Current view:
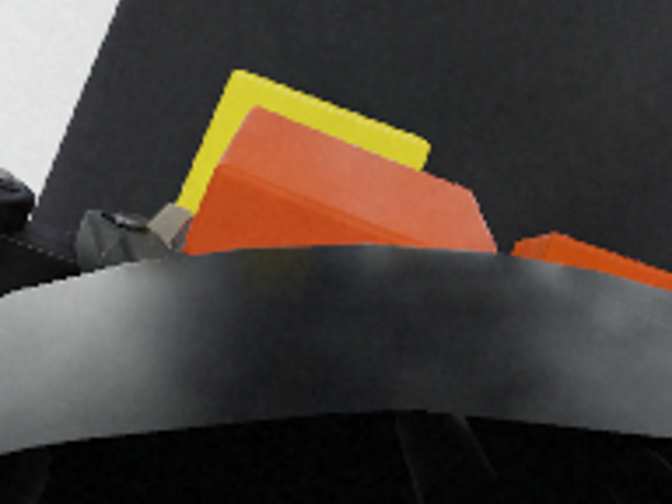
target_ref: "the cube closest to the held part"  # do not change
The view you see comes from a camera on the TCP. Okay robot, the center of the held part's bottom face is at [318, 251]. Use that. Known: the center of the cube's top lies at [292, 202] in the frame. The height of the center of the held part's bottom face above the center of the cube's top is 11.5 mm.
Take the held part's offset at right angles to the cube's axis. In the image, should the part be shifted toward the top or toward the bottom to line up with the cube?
Toward the top
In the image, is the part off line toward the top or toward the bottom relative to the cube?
Toward the bottom
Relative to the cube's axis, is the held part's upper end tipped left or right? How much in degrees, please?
Hard to tell from this view: somewhere between 36 degrees left and 4 degrees right. A closer look or another angle would help.
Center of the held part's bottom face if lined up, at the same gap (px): [290, 198]
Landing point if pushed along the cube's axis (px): [319, 252]
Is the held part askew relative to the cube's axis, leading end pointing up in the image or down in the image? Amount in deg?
Hard to tell from this view: probably between 31 degrees up and 9 degrees down. I'd look again from closer, or from another side.
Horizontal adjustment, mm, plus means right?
-6 mm
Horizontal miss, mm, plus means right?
6 mm
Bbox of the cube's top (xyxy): [150, 65, 432, 343]
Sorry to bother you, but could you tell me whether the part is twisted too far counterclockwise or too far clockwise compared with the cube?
Clockwise
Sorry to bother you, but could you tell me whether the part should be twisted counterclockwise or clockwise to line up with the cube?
Counterclockwise
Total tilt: 23 degrees
